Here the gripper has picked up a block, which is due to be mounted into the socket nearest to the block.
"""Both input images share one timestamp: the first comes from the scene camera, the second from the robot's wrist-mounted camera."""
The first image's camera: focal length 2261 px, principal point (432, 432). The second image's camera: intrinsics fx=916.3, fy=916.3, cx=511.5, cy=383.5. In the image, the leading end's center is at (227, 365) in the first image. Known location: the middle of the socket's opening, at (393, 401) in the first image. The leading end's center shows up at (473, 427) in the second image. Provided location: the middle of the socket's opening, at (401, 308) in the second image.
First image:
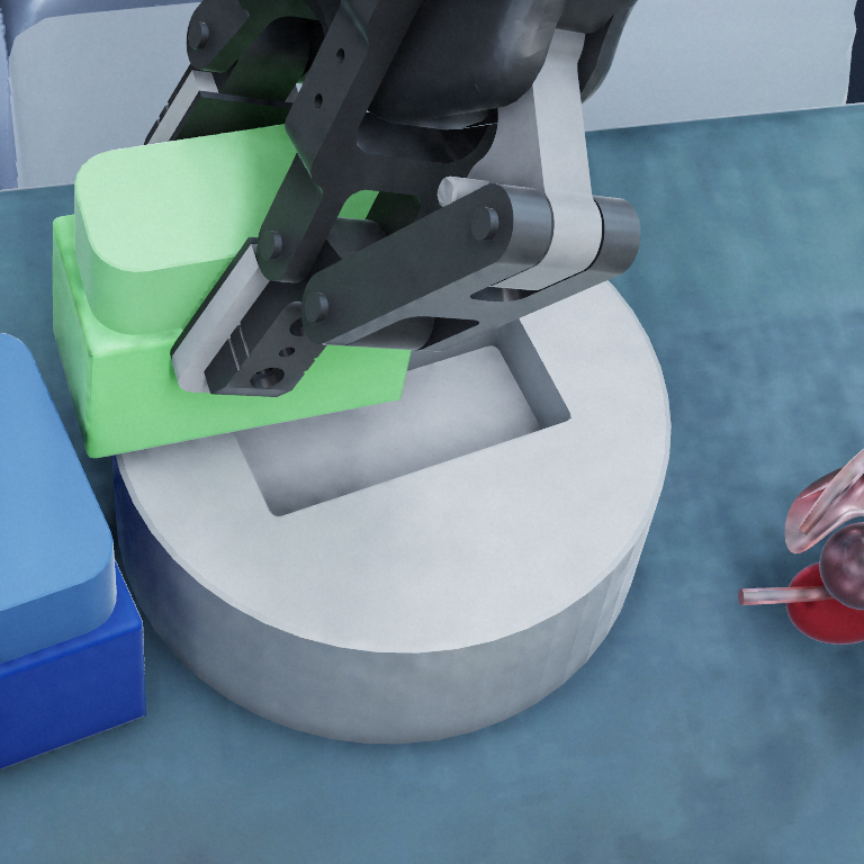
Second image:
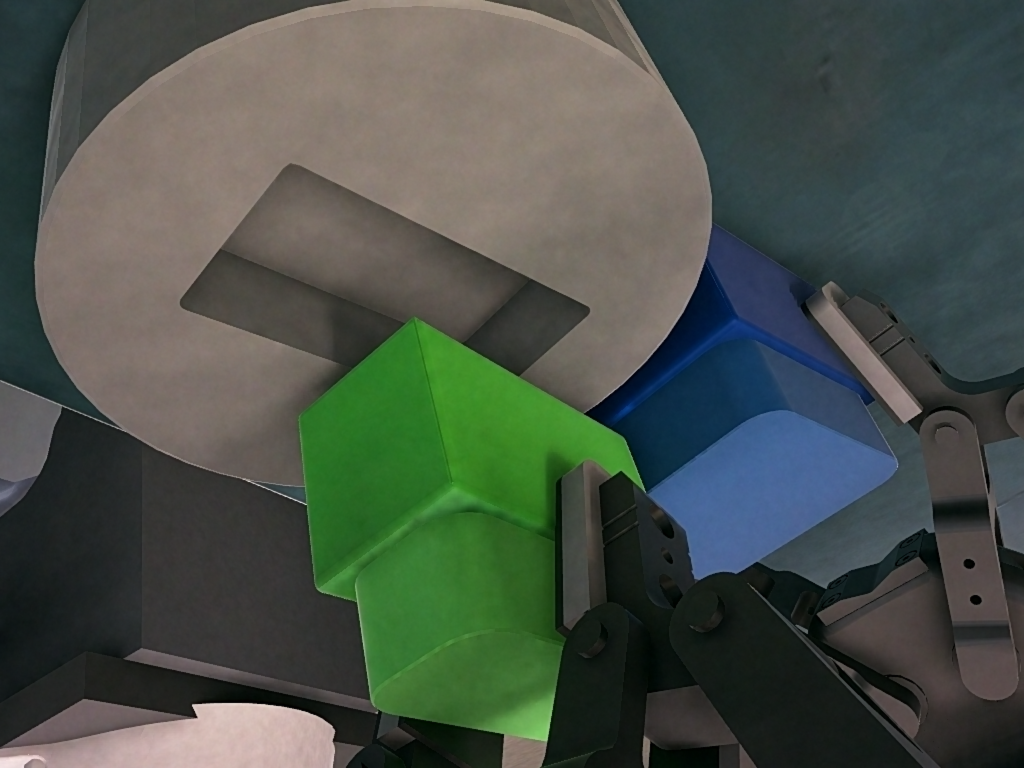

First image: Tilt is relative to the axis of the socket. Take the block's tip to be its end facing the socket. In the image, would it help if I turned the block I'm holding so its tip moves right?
Yes

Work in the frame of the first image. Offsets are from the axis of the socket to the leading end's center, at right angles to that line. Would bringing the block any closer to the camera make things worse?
No

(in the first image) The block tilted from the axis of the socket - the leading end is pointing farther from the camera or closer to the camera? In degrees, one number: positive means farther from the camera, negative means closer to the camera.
1

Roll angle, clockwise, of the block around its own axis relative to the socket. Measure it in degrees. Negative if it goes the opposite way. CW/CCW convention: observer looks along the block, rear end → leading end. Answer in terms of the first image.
7
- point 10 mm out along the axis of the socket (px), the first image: (396, 373)
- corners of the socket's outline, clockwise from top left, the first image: (210, 383), (504, 292), (575, 419), (272, 518)
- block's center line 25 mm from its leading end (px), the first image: (234, 292)
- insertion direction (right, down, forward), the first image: [-0.09, 0.55, 0.83]
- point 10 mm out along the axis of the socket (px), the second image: (411, 351)
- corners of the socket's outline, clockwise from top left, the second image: (288, 158), (594, 309), (478, 411), (174, 307)
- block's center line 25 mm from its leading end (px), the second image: (501, 531)
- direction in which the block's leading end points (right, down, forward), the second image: [-0.23, -0.74, 0.63]
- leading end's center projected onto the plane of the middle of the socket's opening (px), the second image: (468, 405)
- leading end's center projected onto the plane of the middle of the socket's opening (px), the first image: (227, 380)

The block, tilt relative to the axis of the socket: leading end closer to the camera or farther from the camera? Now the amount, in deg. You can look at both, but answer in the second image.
3 deg farther

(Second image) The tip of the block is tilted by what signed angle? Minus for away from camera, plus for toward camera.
-3°
